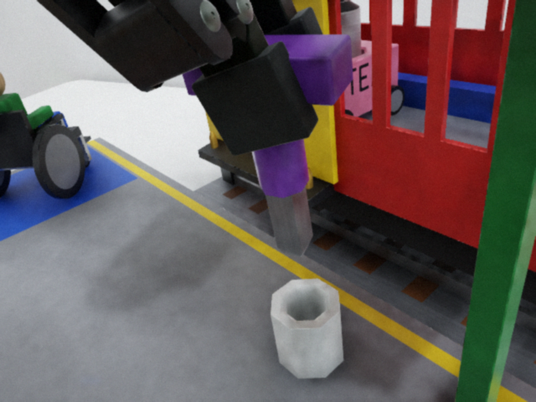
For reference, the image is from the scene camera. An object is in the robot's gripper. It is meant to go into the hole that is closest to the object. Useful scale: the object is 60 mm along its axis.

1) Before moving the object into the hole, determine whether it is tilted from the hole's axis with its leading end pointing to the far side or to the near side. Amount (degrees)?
7 deg to the far side
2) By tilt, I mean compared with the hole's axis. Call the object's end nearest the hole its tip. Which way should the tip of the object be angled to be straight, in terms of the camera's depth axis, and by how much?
Toward the camera, 7°
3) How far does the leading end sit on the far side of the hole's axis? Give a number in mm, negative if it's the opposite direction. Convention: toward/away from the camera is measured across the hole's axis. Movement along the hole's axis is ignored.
-2.2
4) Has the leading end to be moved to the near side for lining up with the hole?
No
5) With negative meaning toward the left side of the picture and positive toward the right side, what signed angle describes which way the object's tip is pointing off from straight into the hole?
+2°
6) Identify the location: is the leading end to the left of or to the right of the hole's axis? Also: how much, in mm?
0.5 mm left
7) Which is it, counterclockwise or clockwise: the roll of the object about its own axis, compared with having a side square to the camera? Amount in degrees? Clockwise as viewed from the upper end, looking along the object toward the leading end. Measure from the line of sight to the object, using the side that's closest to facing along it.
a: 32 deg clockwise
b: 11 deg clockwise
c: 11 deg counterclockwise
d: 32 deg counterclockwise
a
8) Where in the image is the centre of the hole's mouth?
(304, 301)
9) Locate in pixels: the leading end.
(296, 248)
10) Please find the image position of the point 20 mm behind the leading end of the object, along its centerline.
(286, 195)
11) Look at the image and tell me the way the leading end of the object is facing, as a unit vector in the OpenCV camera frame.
[0.17, 0.77, 0.62]
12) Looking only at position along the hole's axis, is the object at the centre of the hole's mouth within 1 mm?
No
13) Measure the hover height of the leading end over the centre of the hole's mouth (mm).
24.0
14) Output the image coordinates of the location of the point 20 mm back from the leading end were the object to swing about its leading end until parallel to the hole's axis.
(289, 189)
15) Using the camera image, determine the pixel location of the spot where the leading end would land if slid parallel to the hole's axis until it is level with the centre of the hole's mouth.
(304, 307)
